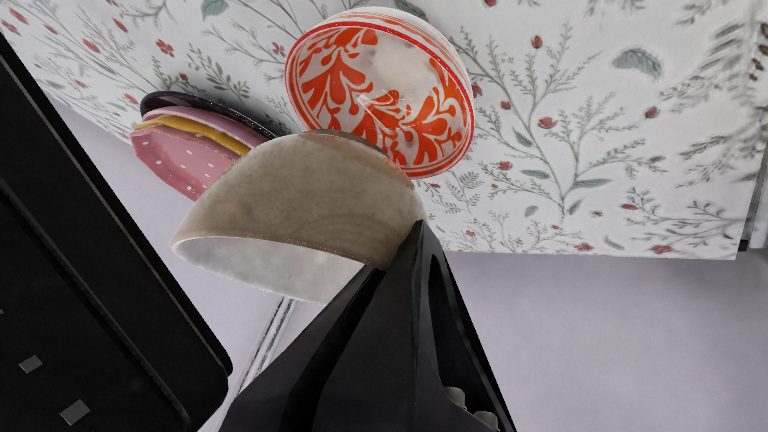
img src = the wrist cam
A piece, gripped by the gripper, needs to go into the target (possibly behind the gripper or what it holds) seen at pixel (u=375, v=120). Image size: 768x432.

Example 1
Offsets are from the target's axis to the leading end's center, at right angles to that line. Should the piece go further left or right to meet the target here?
right
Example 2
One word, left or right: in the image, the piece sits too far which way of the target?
left
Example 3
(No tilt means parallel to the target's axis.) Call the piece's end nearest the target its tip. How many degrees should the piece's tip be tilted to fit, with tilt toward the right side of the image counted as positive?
9°
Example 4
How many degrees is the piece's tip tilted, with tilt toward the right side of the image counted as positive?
-9°
